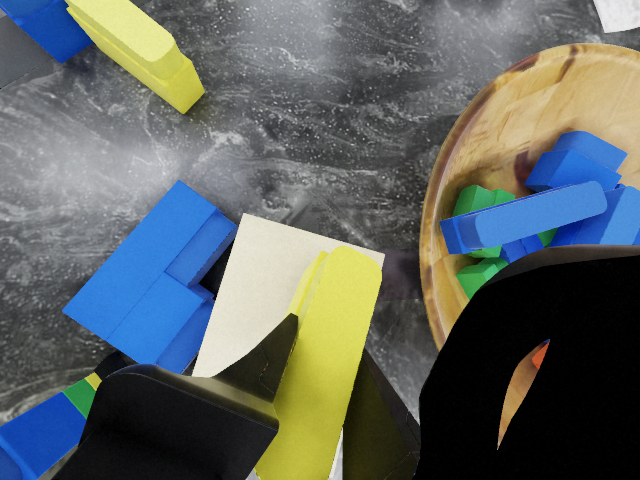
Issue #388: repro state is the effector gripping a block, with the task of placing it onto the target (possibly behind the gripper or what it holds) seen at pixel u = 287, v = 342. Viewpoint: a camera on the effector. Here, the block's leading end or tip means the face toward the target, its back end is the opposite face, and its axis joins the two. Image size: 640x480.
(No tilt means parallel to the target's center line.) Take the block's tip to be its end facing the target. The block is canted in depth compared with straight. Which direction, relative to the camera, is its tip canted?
Away from the camera
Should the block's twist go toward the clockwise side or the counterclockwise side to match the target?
counterclockwise
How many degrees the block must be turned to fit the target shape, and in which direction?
10° counterclockwise
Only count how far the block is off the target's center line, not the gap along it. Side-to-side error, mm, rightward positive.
7.1 mm
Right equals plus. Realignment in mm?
-7.1 mm
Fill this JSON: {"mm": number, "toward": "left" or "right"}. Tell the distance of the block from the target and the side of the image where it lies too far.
{"mm": 7.1, "toward": "right"}
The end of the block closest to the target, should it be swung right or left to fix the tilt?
It should be swung right.
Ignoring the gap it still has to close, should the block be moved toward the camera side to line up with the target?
No
